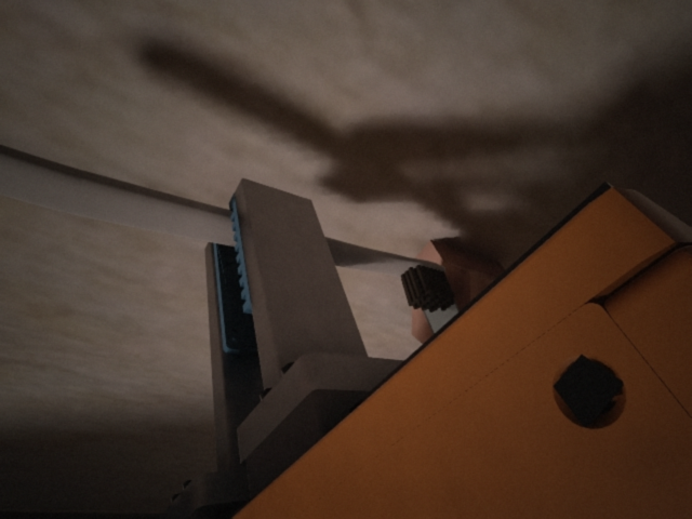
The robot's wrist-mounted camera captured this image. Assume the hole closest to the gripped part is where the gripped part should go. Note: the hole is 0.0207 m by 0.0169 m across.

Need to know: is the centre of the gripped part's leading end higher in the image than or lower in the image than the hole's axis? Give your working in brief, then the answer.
Leading end at (445, 290), hole at (439, 306)
Gap along the axis ≈ 4.4 mm
Pushed straight in, it lands at (453, 292)
Its miss has a component of 17.3 px toward the top of the picture
Scale that way ≈ 2.38 px/mm
Offset = 17.3 / 2.38 = 7.3 mm
Answer: higher
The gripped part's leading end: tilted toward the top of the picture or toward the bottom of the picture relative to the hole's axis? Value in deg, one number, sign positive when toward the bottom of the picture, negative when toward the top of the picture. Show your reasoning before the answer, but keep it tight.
Leading end at (445, 290)
50 mm back along its center line: (346, 266)
If it were straight, that would be at (340, 263)
The difference has a component of 2.1 px toward the bottom of the picture
At about 2.86 px/mm, that's 2.1 / 2.86 = 0.7 mm
Its tail end leans asin(0.7 / 50) = 1° that way, so its leading end points toward the top of the picture
Answer: -1
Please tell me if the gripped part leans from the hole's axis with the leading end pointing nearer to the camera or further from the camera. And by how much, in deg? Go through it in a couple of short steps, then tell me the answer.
If it were straight, the gripped part would be seen about 49° from end-on
It's seen about 43° from end-on
Its tail end leans 49 - 43 = 6° nearer to the camera, so its leading end points further from the camera
Answer: further, 6°
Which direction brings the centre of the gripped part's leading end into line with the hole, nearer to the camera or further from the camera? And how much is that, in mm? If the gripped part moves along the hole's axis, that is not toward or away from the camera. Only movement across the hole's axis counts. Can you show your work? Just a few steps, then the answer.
Leading end at (445, 290), hole at (439, 306)
Gap along the axis ≈ 4.4 mm
Pushed straight in, it lands at (453, 292)
Its miss has a component of 10.7 px nearer to the camera
Scale that way ≈ 1.63 px/mm
Offset = 10.7 / 1.63 = 6.6 mm
Answer: further, 6.6 mm
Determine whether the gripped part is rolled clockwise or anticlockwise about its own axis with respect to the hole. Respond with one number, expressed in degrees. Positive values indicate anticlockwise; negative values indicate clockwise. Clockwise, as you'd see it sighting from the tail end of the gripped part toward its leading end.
-7
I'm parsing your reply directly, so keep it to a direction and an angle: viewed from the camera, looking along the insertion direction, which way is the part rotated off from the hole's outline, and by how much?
clockwise 7°
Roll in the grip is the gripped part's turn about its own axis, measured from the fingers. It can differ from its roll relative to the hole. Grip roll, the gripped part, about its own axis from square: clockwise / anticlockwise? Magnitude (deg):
clockwise, 7°
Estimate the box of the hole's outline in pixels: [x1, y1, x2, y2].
[420, 275, 460, 338]
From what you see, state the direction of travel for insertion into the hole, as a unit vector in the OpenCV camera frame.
[0.86, 0.22, 0.47]
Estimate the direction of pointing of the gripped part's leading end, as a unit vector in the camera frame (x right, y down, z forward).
[0.81, 0.20, 0.55]
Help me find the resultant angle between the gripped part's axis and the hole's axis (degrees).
6°
